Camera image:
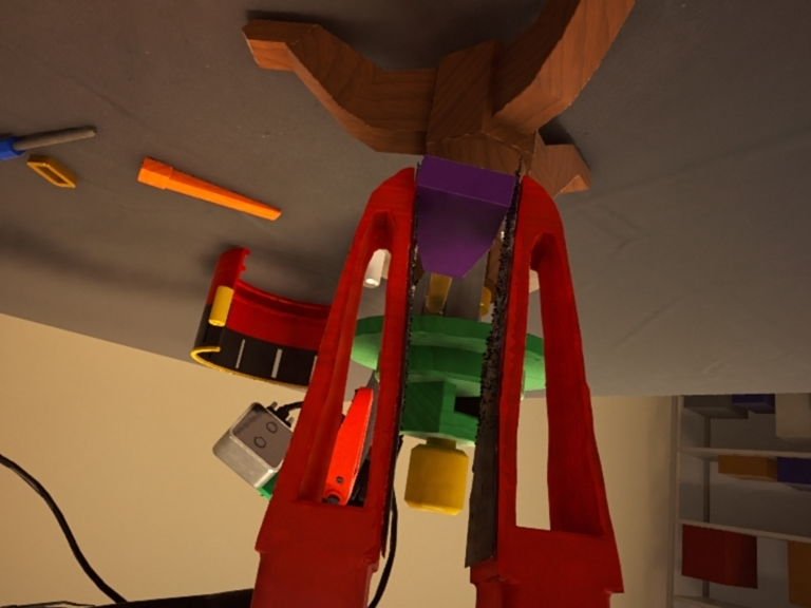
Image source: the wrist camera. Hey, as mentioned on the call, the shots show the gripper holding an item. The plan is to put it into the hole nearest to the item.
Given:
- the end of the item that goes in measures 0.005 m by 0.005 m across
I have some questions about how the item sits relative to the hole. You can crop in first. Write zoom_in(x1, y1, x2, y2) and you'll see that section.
zoom_in(390, 240, 500, 350)
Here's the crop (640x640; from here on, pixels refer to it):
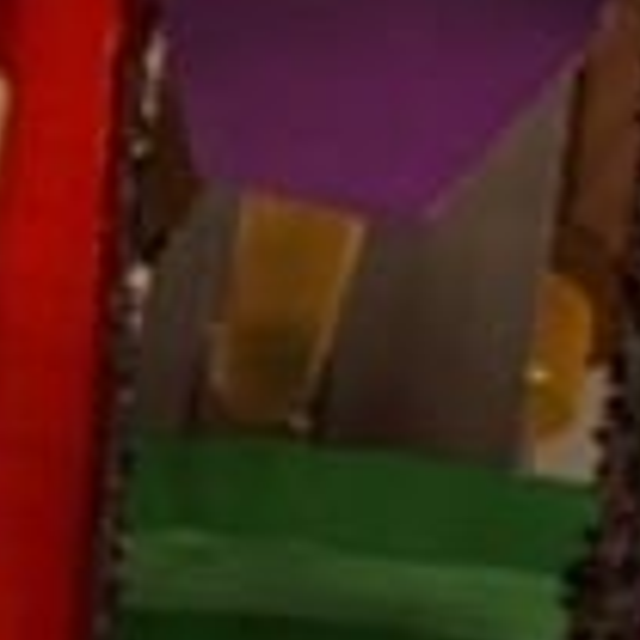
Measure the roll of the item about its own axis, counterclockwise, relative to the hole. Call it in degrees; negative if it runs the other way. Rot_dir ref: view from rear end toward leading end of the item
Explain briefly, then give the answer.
Across its leading end, its midline runs from [224, 367] to [300, 386]
Matched to the hole, that would run from [223, 370] to [301, 383]
So it's rolled about 5° clockwise
Answer: -5
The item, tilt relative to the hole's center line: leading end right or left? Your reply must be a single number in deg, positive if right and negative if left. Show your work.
Leading end at [262, 376]
30 mm back along its center line: [314, 172]
If it were straight, that would be at [249, 149]
The difference has a component of 63.4 px right
At about 24.53 px/mm, that's 63.4 / 24.53 = 2.6 mm
Its rear end leans asin(2.6 / 30) = 5° that way, so its leading end points left
Answer: -5
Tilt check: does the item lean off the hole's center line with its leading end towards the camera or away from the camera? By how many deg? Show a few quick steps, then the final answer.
Leading end at [262, 376]
30 mm back along its center line: [314, 172]
If it were straight, that would be at [249, 149]
The difference has a component of 25.6 px towards the camera
At about 22.55 px/mm, that's 25.6 / 22.55 = 1.1 mm
Its rear end leans asin(1.1 / 30) = 2° that way, so its leading end points away from the camera
Answer: 2° away
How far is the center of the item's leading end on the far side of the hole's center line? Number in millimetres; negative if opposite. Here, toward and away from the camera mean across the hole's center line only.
-0.2
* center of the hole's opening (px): [258, 394]
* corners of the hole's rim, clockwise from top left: [209, 332], [325, 348], [308, 457], [192, 442]
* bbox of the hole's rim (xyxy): [192, 332, 325, 457]
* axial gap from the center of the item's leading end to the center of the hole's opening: 3.6 mm
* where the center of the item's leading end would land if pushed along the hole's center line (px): [263, 399]
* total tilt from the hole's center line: 5°
